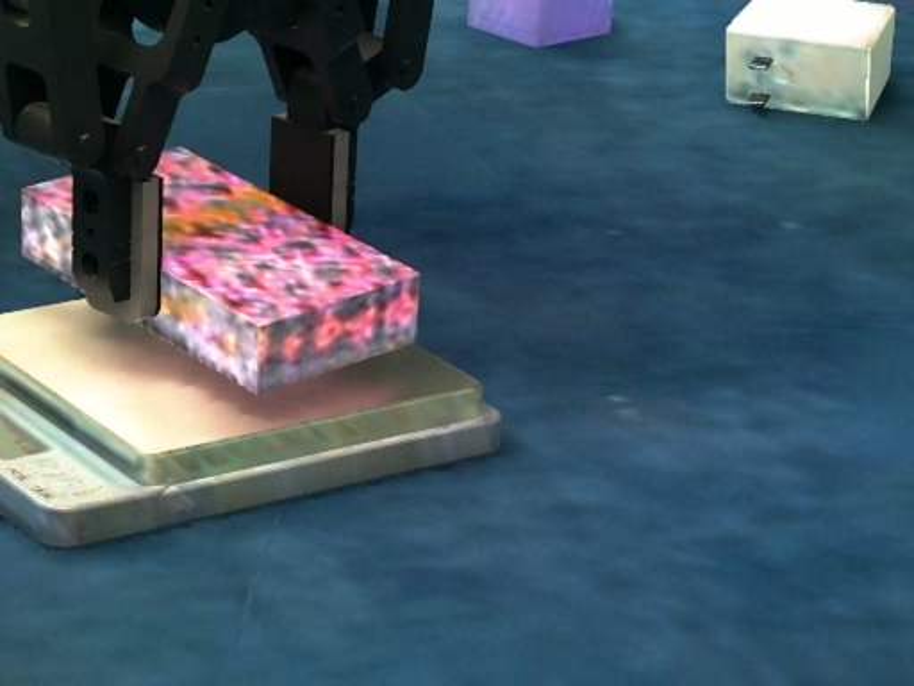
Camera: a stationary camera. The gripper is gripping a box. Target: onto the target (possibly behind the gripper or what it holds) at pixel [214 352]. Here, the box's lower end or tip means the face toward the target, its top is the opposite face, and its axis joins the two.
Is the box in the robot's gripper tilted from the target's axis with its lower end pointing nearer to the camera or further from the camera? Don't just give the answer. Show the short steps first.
If it were straight, the box would be seen about 70° from end-on
It's seen about 65° from end-on
Its top leans 70 - 65 = 5° nearer to the camera, so its lower end points further from the camera
Final answer: Further
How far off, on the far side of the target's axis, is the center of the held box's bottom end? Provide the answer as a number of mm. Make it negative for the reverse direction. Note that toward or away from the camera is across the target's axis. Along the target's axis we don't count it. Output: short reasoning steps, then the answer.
Lower end at [213, 298], target at [214, 352]
Gap along the axis ≈ 13.1 mm
Pushed straight on, it lands at [211, 346]
Its miss has a component of 6.5 px further from the camera
Scale that way ≈ 1.42 px/mm
Offset = 6.5 / 1.42 = 4.6 mm
Final answer: 4.6
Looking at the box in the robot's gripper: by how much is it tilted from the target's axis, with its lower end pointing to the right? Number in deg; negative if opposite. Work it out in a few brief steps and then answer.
Lower end at [213, 298]
10 mm back along its center line: [217, 262]
If it were straight, that would be at [213, 261]
The difference has a component of 3.3 px to the right
At about 3.95 px/mm, that's 3.3 / 3.95 = 0.8 mm
Its top leans asin(0.8 / 10) = 5° that way, so its lower end points to the left
Final answer: -5
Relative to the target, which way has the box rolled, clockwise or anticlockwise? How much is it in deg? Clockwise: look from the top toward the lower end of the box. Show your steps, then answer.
Across its lower end, its midline runs from [93, 231] to [340, 369]
Matched to the target, that would run from [123, 225] to [309, 376]
So it's rolled about 12° anticlockwise
Final answer: Anticlockwise, 12 deg
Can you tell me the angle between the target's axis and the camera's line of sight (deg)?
69 deg
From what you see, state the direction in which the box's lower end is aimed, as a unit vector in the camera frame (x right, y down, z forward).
[-0.14, 0.90, 0.42]
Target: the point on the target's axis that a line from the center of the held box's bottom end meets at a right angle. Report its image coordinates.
[216, 304]
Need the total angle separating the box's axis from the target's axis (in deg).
7 deg
